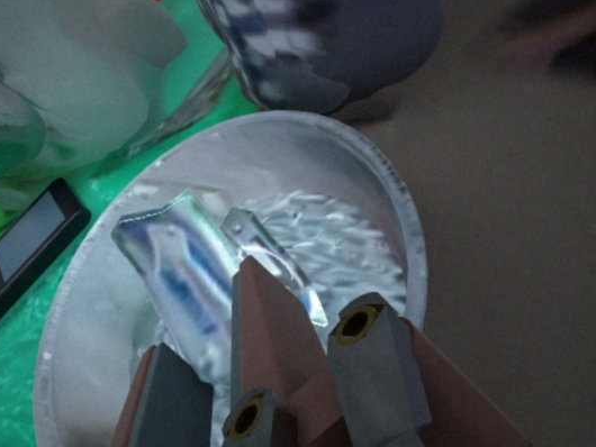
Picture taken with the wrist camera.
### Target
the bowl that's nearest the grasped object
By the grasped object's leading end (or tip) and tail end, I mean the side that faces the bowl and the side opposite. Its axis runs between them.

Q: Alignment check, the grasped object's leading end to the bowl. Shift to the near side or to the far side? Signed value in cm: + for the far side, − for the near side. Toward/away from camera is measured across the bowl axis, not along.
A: +1.6
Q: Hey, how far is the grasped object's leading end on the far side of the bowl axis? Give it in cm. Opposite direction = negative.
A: -1.6
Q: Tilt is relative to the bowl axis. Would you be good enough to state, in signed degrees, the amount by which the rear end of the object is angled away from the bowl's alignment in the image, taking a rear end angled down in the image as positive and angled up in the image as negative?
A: +11°
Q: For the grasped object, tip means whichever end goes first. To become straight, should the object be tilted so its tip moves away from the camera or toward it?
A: It should be tilted so its tip moves toward the camera.
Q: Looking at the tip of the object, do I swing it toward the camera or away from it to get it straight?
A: Toward
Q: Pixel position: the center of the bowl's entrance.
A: (197, 285)
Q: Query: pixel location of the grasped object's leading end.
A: (202, 292)
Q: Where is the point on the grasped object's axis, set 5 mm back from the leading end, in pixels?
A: (193, 289)
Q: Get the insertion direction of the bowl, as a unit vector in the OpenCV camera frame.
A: [0.52, 0.56, 0.64]
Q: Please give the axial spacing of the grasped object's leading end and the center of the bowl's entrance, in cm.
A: 1.3 cm
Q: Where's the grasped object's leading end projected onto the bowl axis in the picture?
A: (173, 267)
